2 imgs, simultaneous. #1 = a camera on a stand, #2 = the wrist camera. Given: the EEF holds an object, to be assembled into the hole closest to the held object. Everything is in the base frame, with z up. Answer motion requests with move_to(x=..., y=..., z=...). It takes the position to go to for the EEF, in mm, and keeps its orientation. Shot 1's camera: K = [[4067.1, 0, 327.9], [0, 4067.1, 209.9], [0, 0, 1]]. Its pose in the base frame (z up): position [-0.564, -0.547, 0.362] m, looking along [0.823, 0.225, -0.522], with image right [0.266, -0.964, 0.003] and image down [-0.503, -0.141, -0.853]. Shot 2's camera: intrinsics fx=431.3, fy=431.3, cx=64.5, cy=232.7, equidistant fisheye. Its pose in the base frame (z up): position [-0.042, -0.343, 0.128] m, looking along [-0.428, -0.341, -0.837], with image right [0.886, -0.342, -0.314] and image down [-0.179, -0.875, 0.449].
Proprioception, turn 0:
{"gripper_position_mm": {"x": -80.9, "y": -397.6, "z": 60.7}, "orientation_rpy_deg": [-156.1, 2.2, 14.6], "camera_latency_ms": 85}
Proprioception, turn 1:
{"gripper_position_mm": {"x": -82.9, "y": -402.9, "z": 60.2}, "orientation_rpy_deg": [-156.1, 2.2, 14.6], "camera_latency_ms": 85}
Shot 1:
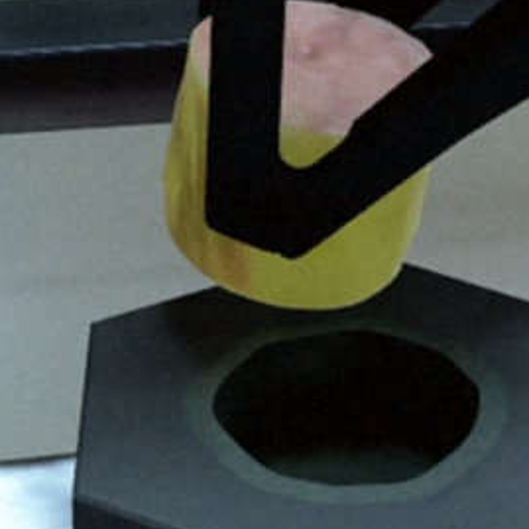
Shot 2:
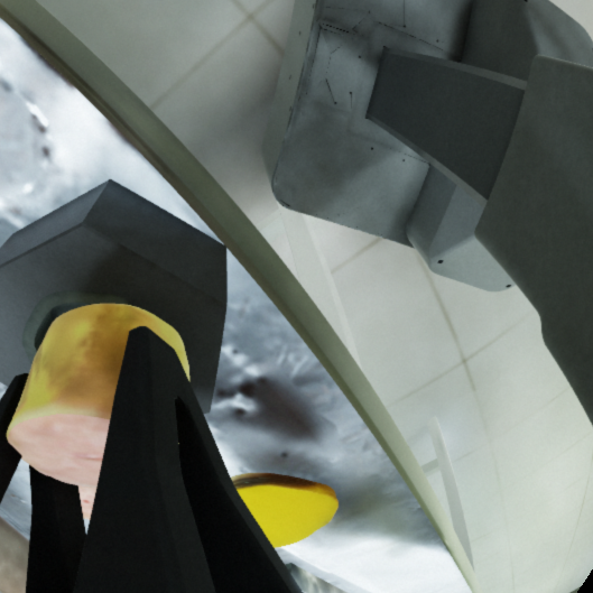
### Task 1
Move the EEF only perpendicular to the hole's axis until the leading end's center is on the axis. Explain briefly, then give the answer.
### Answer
Now at {"x": -82.9, "y": -402.9, "z": 60.2}
Move by {"x": -15.1, "y": -14.1, "z": 0.0}
x: -82.9 - 15.1 = -98.0
y: -402.9 - 14.1 = -417.0
z: 60.2 + 0.0 = 60.2
=> move_to(x=-98.0, y=-417.0, z=60.2)
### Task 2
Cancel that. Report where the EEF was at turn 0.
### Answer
{"x": -80.9, "y": -397.6, "z": 60.7}
